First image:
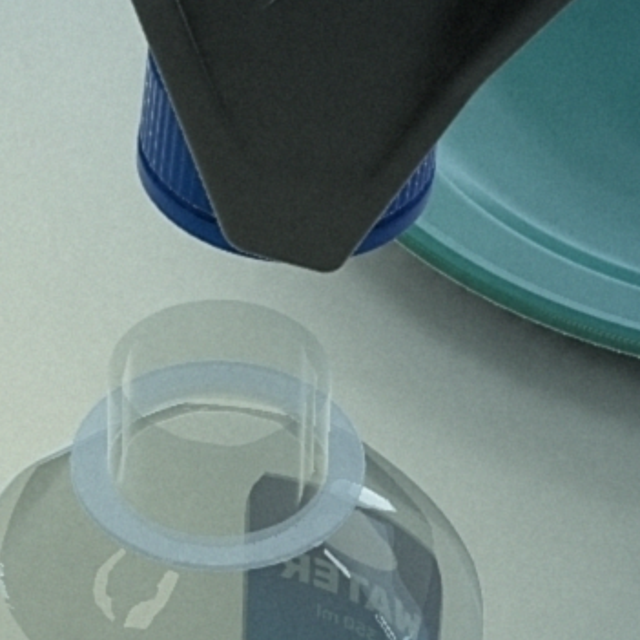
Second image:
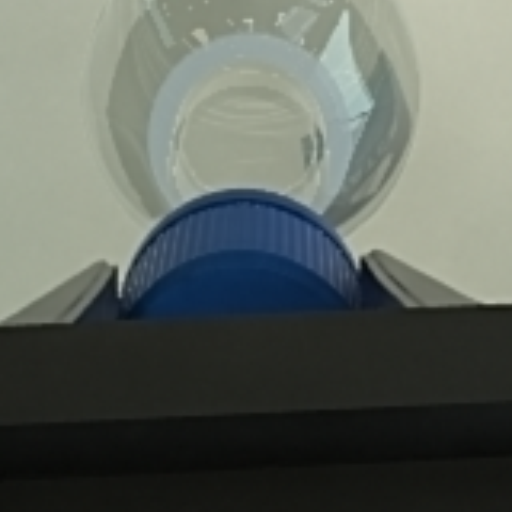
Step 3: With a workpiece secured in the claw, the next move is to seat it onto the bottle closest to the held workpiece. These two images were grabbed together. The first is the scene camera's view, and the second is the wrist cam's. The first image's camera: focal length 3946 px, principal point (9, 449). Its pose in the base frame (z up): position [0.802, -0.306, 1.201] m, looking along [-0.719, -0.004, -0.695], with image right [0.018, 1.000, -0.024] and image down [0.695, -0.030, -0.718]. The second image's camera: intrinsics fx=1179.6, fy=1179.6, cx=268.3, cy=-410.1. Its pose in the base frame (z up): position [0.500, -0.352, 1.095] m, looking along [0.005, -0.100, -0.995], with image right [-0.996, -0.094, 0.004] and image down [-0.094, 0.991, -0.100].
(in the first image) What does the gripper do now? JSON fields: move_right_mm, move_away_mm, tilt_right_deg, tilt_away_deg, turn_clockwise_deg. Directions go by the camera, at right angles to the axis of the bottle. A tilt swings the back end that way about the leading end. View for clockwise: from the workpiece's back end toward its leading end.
{"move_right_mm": -6.2, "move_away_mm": -0.8, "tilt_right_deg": -4, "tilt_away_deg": -1, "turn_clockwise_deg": 0}
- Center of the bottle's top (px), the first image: (219, 374)
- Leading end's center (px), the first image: (284, 167)
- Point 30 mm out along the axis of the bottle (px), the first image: (223, 156)
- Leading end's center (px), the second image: (242, 312)
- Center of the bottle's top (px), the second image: (248, 169)
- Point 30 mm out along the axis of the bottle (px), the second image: (245, 266)
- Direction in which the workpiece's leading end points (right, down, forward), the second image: [-0.01, 0.03, 1.00]
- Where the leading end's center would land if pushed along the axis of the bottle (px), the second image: (246, 214)
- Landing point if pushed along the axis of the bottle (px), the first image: (277, 370)
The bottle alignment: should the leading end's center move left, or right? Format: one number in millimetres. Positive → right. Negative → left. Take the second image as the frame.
0.1
